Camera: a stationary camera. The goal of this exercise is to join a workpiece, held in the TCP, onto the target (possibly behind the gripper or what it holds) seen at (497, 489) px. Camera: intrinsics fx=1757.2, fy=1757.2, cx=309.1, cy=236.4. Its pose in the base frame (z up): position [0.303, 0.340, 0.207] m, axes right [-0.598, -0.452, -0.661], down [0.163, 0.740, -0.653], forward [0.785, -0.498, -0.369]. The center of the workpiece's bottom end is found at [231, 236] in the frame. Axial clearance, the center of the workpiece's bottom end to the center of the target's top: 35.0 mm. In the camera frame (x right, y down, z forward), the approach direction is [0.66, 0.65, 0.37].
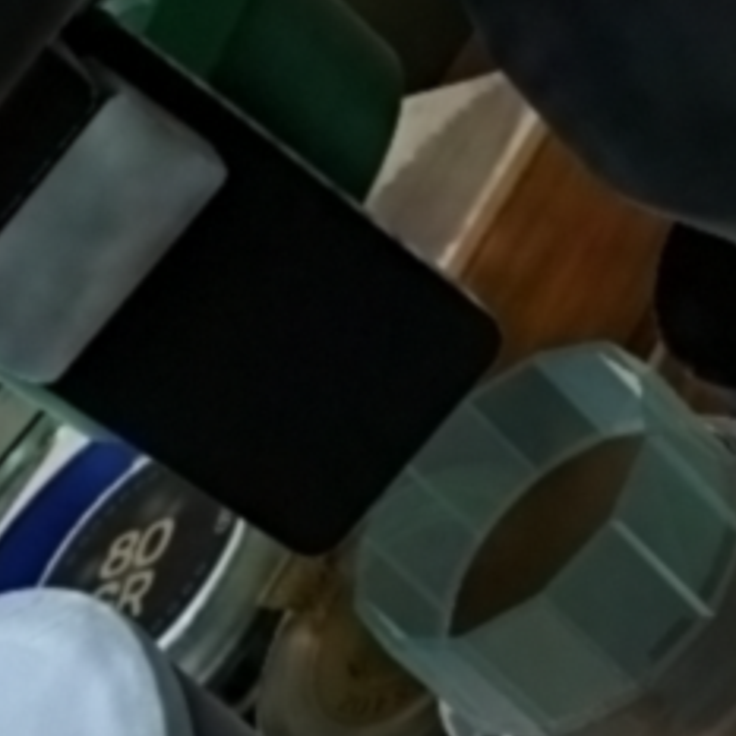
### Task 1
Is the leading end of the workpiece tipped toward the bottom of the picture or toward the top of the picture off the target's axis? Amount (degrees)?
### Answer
Up, 5 degrees

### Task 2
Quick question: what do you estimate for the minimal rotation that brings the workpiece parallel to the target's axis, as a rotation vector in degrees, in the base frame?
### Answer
[4, -3, 0]

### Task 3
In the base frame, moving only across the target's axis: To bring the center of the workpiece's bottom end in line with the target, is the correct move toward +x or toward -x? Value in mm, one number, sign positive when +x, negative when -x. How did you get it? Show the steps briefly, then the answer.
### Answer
Move toward the bottom of the picture ≈ -0.2 mm, along [0.51, 0.86, 0.00]
Move further from the camera ≈ 0.6 mm, along [0.86, -0.51, 0.00]
x: -0.2 × 0.51 + 0.6 × 0.86 = 0.4 mm
Answer: +0.4

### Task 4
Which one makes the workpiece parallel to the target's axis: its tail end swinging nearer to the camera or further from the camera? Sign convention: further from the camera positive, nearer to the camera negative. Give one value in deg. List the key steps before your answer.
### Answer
If it were straight, the workpiece would be seen about 70° from end-on
It's seen about 71° from end-on
Its tail end leans 71 - 70 = 1° further from the camera, so its leading end points nearer to the camera
Answer: -1

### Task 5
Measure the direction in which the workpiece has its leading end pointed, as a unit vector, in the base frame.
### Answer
[-0.05, -0.08, -1.00]

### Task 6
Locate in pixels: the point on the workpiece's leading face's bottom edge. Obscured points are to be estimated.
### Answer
[77, 427]

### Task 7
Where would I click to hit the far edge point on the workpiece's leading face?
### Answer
[179, 185]

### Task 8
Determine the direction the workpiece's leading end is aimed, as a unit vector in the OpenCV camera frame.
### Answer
[0.72, 0.58, 0.37]

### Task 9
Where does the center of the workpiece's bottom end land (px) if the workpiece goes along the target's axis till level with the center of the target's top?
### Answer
[498, 493]
